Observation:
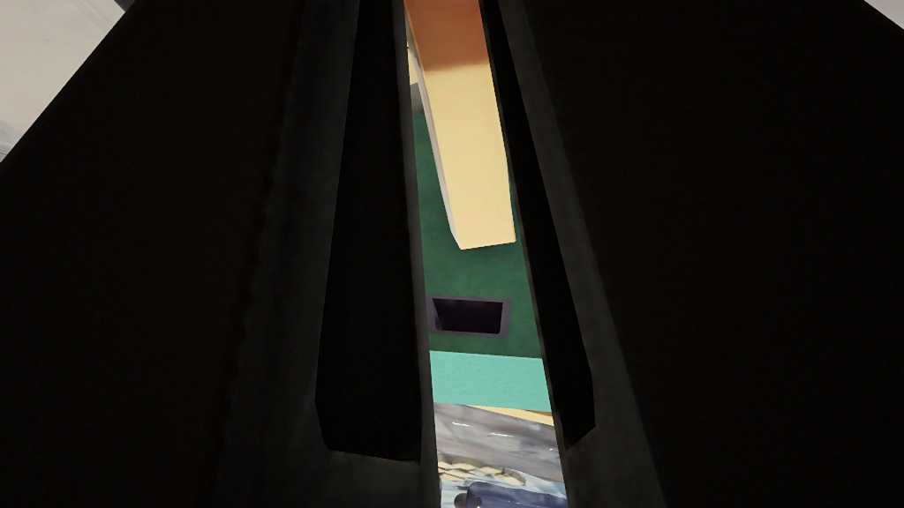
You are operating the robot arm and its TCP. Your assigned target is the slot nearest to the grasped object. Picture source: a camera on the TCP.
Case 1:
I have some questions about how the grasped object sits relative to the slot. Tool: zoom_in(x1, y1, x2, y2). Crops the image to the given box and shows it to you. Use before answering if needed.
zoom_in(330, 10, 720, 400)
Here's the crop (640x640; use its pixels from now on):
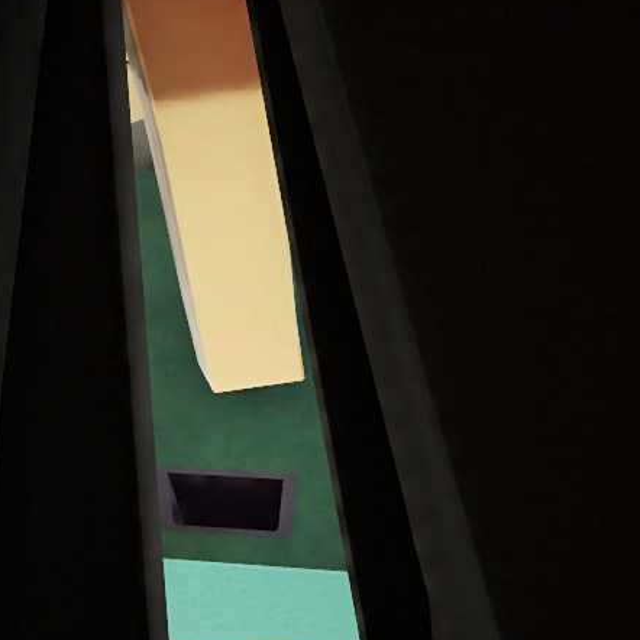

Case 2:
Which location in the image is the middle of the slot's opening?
(221, 501)

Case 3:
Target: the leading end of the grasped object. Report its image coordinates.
(251, 371)

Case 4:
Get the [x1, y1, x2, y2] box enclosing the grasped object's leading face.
[200, 349, 304, 393]

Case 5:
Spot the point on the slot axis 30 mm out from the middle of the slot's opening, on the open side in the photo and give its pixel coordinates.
(186, 371)

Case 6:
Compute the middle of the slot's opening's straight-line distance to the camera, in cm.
15.1 cm

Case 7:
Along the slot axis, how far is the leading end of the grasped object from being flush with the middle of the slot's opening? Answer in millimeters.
14.9 mm

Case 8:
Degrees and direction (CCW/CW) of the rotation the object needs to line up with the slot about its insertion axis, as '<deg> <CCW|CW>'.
12 CW

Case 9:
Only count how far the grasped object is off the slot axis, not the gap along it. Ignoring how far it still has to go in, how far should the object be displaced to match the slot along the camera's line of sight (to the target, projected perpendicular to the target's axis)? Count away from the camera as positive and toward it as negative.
-7.3 mm

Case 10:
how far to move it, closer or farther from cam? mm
closer, 7.3 mm

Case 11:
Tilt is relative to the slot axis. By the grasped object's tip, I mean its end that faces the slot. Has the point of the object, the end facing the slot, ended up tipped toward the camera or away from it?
Away from it

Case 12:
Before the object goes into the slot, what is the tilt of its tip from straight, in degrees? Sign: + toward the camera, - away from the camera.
-6°
